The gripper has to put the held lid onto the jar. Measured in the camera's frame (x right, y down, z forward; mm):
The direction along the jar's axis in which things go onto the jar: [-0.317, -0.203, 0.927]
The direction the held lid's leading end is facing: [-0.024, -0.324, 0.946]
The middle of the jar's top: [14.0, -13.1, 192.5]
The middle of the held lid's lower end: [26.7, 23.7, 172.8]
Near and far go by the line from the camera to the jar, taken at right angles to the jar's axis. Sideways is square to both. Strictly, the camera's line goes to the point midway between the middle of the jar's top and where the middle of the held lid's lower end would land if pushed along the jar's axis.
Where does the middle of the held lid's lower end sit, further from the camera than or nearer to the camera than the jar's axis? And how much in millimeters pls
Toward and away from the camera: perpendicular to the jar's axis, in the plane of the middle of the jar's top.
Further, 19 mm

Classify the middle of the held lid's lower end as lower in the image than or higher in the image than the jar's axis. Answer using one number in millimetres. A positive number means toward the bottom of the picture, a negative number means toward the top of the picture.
26

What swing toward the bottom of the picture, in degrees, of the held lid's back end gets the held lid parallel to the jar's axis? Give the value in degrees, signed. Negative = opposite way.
-14

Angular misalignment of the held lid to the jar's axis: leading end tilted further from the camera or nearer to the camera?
Further
